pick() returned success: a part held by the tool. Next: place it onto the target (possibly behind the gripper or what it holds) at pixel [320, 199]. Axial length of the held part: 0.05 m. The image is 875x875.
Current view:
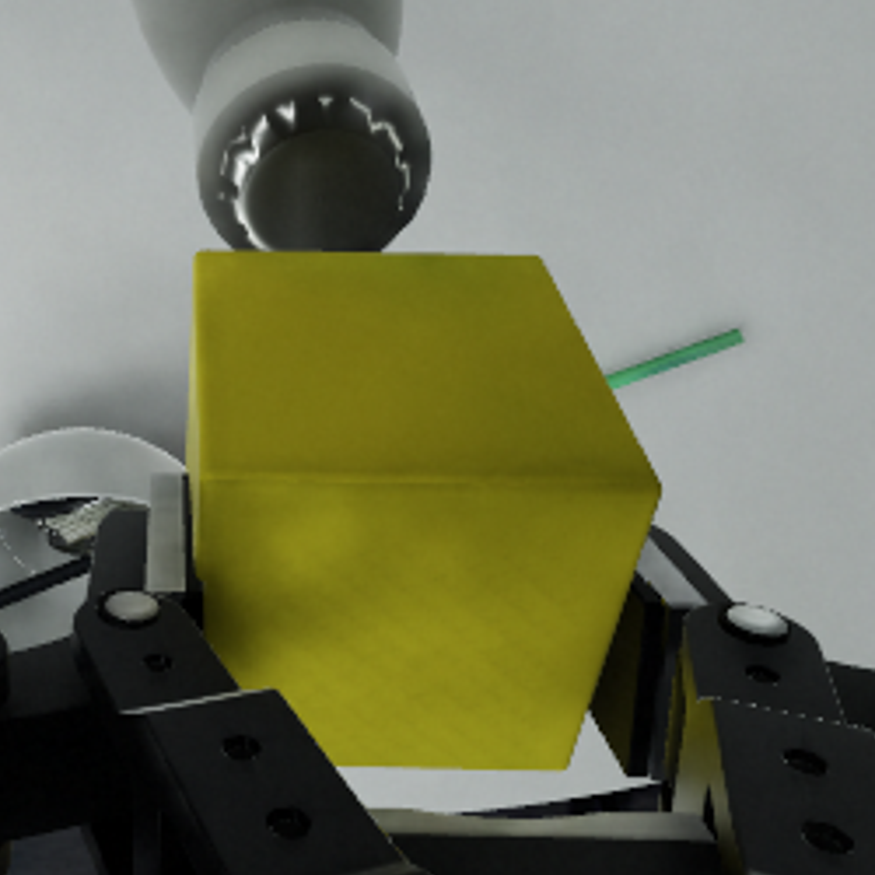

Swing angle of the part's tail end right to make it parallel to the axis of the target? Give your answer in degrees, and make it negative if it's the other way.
0.5
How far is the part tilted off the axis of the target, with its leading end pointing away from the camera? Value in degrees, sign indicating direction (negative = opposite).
6.6
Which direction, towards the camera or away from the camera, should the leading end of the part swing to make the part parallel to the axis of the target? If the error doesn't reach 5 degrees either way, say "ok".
towards
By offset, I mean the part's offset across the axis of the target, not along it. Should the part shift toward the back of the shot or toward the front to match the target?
Toward the front
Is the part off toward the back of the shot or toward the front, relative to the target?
Toward the back
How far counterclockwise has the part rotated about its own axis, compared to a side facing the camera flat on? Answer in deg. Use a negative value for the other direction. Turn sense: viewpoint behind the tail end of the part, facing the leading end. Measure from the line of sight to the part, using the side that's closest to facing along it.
-15.4
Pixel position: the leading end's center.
(349, 388)
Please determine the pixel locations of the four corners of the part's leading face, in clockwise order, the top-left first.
(193, 245), (542, 250), (484, 511), (184, 505)
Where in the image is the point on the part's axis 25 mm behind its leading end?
(372, 497)
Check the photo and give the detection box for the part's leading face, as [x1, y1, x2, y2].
[184, 245, 542, 511]
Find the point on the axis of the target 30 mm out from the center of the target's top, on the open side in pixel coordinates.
(346, 304)
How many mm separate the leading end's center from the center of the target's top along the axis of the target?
42.2 mm
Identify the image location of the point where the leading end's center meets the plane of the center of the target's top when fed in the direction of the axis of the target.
(313, 231)
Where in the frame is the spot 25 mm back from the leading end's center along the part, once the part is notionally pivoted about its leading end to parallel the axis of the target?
(378, 511)
